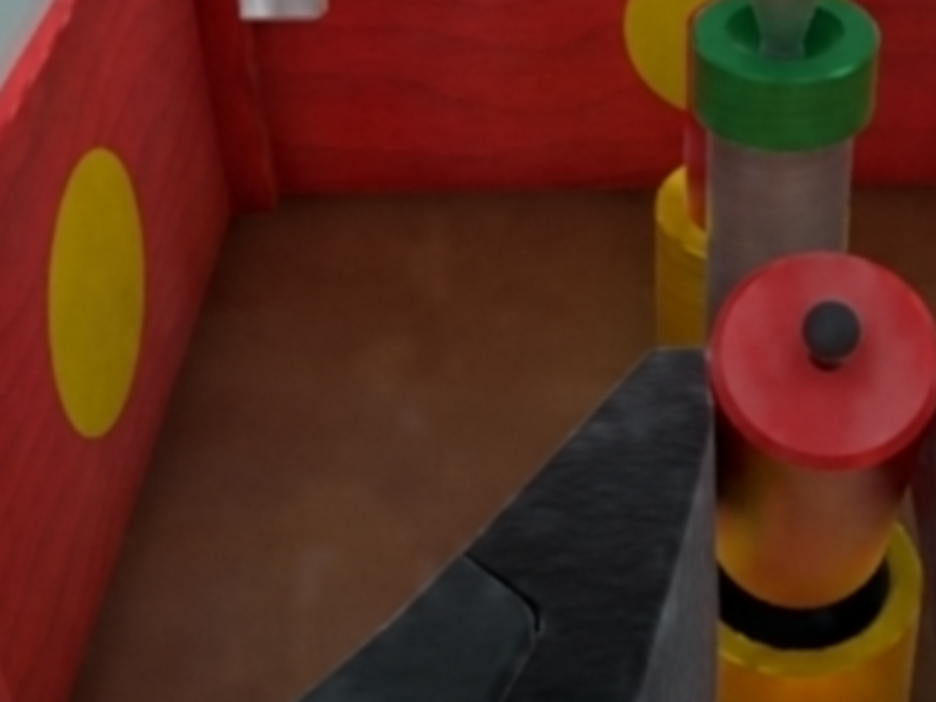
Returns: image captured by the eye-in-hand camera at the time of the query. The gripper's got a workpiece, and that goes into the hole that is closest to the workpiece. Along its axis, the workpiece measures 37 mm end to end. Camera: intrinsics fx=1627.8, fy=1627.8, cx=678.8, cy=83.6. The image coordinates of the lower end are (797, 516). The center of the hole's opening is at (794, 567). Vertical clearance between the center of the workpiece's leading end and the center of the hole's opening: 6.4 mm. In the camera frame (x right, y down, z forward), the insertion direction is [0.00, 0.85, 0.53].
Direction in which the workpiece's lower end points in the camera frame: [0.01, 0.53, 0.85]
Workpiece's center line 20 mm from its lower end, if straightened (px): (809, 314)
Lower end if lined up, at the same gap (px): (797, 510)
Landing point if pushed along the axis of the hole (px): (794, 574)
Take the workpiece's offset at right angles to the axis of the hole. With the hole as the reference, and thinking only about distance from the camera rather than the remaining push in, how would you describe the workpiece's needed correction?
Further from the camera
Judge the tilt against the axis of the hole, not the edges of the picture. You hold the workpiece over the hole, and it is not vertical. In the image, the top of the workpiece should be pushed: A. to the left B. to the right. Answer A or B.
A
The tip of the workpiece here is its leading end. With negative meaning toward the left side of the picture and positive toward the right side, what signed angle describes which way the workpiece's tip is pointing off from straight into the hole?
-2°
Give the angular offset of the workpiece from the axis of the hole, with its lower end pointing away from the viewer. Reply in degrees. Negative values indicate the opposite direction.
+26
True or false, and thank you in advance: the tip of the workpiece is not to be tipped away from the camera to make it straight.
True
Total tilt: 26°
